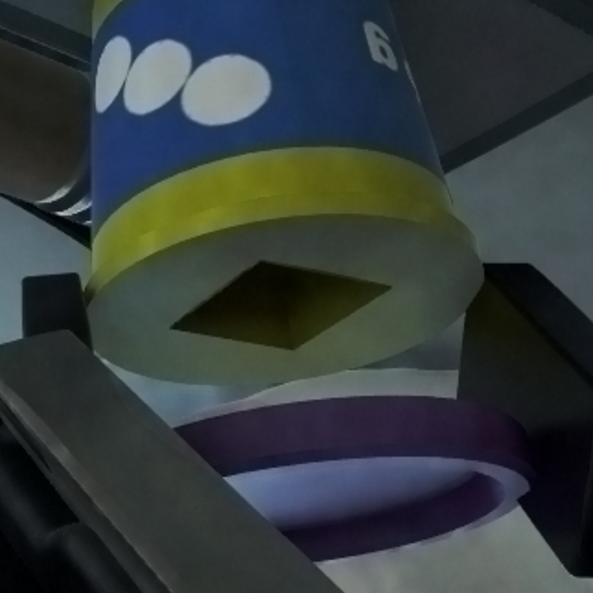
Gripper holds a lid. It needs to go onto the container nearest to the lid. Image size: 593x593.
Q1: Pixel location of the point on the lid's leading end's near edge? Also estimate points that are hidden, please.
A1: (281, 401)

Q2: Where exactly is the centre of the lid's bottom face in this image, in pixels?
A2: (292, 471)

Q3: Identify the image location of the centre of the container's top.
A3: (278, 310)

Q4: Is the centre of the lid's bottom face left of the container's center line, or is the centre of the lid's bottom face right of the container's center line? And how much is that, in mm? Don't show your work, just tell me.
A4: Left, 1 mm

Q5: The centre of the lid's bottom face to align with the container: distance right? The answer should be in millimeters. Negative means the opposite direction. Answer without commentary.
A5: 1

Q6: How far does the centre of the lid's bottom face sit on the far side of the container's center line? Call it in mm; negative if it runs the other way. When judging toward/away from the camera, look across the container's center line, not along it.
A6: 1

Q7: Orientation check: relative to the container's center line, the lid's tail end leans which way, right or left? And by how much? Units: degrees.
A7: Right, 1°

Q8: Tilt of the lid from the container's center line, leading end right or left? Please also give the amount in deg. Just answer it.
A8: Left, 1°

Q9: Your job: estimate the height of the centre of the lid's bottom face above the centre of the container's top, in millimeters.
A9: 20 mm

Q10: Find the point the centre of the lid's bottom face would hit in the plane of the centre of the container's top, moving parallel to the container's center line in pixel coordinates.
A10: (269, 314)

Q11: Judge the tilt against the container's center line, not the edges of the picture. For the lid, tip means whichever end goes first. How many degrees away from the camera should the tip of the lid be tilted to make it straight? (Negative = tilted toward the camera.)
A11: 2°

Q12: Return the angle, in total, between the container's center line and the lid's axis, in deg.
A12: 3°
